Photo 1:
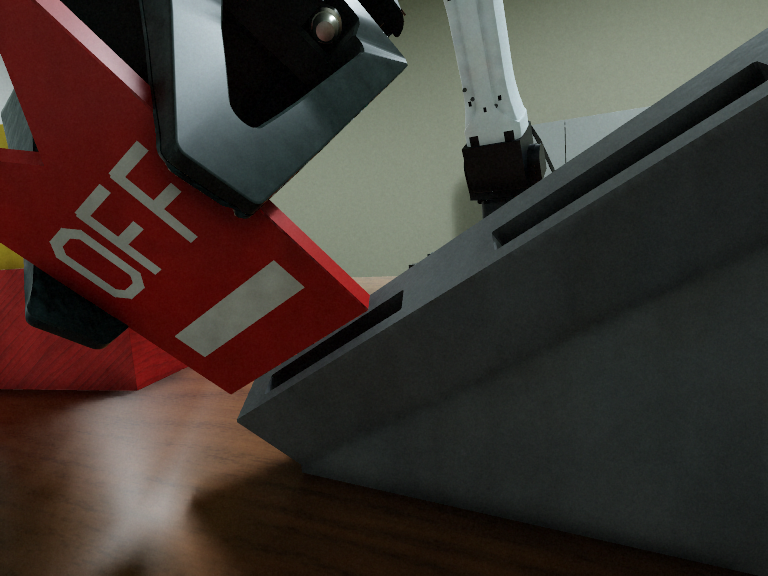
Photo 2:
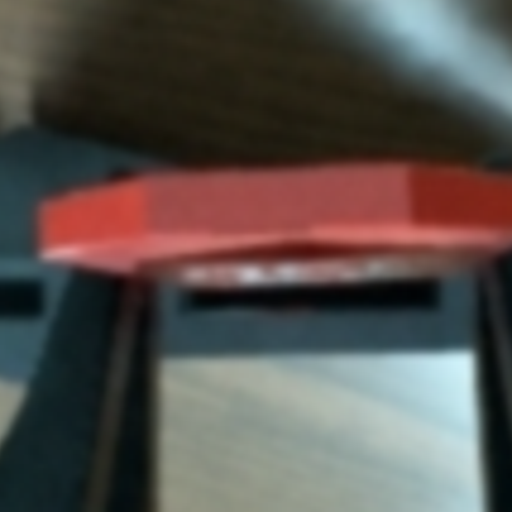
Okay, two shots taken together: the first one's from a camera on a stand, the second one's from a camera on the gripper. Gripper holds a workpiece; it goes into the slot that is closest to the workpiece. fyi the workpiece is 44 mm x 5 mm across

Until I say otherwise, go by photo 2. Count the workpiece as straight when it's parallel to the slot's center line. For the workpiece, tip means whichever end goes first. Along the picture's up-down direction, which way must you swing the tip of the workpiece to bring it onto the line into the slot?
Upward

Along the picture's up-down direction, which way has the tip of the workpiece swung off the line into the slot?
Downward

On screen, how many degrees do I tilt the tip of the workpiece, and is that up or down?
3°, up

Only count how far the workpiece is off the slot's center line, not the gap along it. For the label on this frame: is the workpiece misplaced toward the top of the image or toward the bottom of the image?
Top

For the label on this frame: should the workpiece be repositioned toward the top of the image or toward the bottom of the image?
Bottom

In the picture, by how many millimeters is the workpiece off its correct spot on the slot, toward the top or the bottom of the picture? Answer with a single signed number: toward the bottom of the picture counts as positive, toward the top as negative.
-4.7 mm

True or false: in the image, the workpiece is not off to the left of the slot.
True

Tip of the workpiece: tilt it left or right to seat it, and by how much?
Left by 3°

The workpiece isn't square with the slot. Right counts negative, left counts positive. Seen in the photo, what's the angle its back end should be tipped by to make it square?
-3°

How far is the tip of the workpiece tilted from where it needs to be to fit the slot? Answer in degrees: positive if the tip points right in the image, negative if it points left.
+3°

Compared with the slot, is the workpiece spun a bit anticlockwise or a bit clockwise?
anticlockwise

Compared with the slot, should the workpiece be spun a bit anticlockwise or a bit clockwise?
clockwise

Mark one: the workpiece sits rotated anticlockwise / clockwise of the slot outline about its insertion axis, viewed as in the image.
anticlockwise
